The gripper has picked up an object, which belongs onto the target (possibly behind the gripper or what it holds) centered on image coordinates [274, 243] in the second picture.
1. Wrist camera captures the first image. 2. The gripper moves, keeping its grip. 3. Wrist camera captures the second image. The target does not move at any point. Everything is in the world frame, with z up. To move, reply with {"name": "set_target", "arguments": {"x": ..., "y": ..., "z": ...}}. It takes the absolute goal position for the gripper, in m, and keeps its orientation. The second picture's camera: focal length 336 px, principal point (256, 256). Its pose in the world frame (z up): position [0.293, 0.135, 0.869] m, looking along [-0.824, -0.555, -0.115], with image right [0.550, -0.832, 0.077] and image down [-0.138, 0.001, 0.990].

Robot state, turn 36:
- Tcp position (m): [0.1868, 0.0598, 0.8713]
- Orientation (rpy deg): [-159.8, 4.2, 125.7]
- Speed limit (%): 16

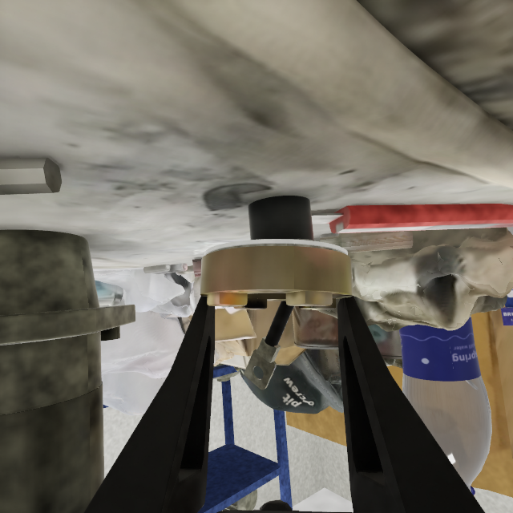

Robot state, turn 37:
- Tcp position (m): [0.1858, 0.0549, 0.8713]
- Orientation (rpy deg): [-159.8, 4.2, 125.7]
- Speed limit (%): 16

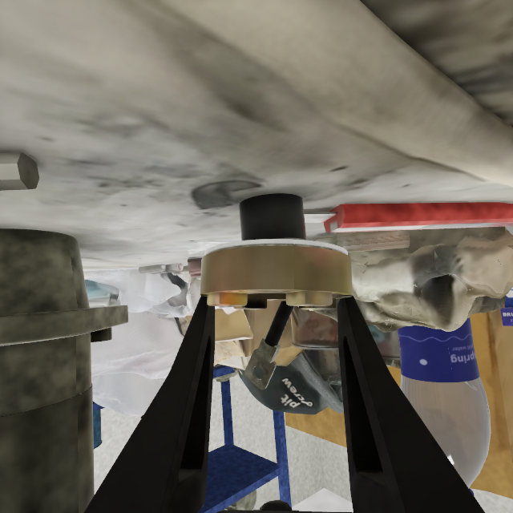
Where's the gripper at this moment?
[0.1858, 0.0549, 0.8713]
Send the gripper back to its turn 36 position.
{"name": "set_target", "arguments": {"x": 0.1868, "y": 0.0598, "z": 0.8713}}
